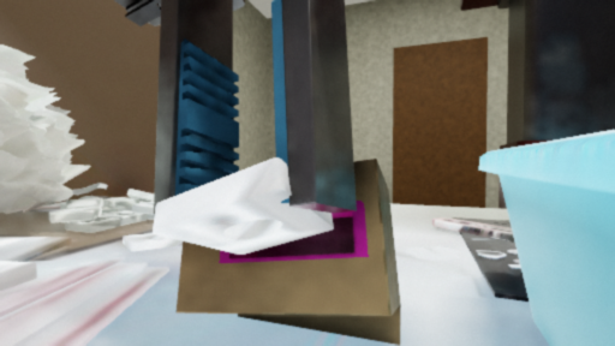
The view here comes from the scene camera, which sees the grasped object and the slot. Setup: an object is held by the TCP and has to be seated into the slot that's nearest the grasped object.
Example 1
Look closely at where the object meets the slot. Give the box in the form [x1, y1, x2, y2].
[150, 76, 420, 346]
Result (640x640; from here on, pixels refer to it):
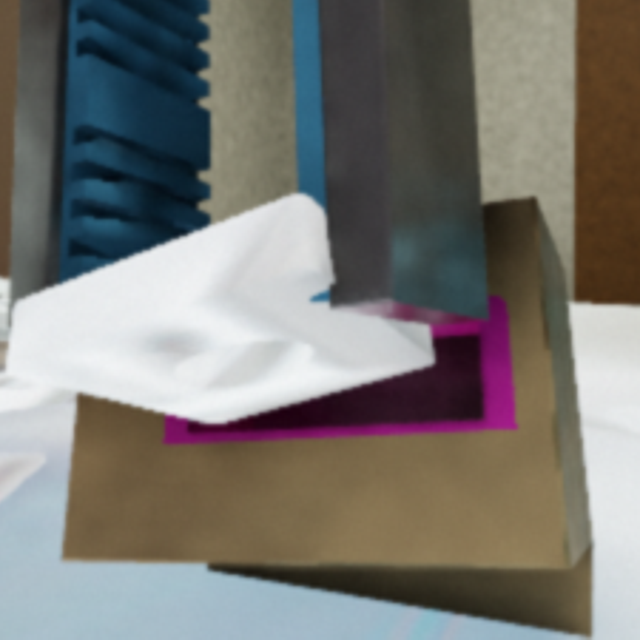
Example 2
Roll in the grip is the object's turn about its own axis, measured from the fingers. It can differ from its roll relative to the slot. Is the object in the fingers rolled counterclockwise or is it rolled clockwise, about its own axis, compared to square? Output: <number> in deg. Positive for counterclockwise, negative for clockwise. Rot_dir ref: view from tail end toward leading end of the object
+11
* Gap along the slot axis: 3.0 mm
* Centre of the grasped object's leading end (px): [317, 366]
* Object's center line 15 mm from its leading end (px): [240, 331]
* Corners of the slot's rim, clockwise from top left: [192, 332], [477, 305], [485, 420], [187, 434]
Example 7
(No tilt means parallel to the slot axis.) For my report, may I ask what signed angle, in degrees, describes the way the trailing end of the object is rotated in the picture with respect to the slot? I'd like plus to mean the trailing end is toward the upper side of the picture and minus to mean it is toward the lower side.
+4°
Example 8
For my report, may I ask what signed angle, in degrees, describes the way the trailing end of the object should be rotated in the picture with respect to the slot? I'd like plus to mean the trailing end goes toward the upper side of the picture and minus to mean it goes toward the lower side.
-4°
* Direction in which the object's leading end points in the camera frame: [0.46, 0.38, 0.80]
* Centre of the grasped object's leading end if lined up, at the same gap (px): [316, 369]
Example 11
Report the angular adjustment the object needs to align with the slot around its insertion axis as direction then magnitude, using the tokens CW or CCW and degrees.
CW 9
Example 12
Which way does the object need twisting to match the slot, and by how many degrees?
Clockwise, 9°
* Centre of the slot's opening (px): [326, 372]
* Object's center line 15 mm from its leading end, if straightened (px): [257, 347]
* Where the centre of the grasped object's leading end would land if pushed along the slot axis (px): [327, 369]
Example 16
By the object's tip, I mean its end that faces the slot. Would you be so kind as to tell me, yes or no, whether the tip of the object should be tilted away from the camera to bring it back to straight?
Yes
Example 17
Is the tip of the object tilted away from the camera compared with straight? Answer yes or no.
no
